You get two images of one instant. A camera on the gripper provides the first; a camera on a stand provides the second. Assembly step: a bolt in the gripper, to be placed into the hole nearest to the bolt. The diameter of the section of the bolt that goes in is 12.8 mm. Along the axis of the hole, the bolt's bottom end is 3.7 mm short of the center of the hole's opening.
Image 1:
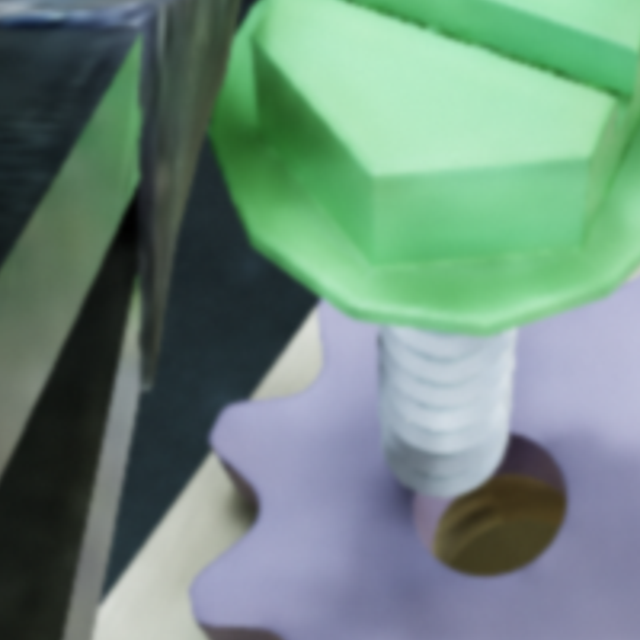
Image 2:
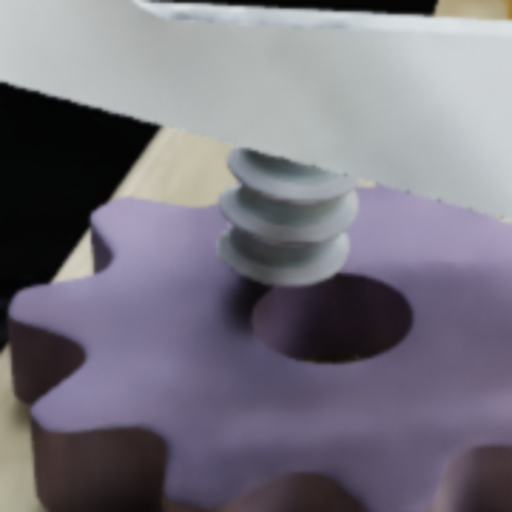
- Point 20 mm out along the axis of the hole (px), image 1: (444, 389)
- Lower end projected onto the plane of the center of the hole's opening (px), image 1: (451, 461)
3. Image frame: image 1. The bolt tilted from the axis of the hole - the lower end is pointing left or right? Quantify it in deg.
Left, 11.1°
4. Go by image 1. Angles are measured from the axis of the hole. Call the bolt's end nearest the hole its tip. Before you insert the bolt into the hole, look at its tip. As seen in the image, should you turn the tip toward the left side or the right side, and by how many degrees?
The right side, 11.1 degrees
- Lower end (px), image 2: (279, 259)
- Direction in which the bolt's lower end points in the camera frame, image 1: [0.01, 0.64, 0.77]
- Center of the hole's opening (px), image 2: (332, 316)
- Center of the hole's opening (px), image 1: (489, 501)
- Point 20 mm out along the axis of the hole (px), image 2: (326, 107)
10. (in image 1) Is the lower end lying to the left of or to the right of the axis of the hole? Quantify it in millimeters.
Left, 1.7 mm
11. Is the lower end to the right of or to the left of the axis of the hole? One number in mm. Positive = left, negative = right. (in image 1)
1.7
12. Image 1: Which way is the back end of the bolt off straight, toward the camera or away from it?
Toward the camera, by 5.0°.
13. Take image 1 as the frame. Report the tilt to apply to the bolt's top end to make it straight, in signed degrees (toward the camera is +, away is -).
-5.0°
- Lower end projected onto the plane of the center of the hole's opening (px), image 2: (281, 296)
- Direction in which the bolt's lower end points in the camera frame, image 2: [-0.17, 0.90, 0.40]
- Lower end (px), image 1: (443, 441)
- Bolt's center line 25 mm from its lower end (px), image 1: (448, 293)
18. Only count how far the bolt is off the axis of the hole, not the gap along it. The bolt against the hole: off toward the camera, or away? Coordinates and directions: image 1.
away
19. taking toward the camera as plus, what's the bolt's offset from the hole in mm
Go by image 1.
-5.0 mm
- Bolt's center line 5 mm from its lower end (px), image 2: (290, 207)
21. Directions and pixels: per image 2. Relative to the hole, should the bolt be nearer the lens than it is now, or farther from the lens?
Nearer
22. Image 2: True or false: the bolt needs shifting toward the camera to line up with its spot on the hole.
True
